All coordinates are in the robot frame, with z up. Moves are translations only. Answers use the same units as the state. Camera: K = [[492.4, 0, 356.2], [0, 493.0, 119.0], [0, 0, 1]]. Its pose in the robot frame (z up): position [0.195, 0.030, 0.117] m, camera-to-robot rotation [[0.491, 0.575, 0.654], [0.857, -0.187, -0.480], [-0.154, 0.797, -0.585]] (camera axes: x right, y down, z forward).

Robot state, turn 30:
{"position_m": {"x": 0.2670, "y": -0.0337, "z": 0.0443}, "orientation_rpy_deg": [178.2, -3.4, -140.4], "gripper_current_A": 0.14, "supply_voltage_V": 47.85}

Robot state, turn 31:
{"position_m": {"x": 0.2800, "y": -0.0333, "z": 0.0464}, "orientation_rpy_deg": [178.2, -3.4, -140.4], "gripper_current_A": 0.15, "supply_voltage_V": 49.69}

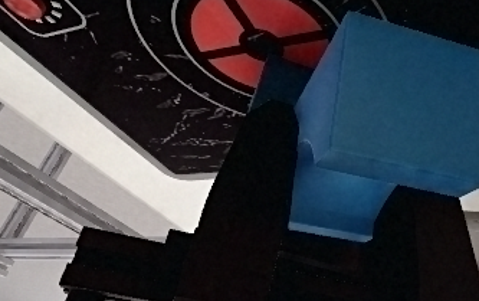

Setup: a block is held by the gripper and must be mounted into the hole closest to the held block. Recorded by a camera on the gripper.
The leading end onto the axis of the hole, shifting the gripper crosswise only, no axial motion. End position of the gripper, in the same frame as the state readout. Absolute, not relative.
{"x": 0.2793, "y": -0.0339, "z": 0.0483}

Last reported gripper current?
0.15 A
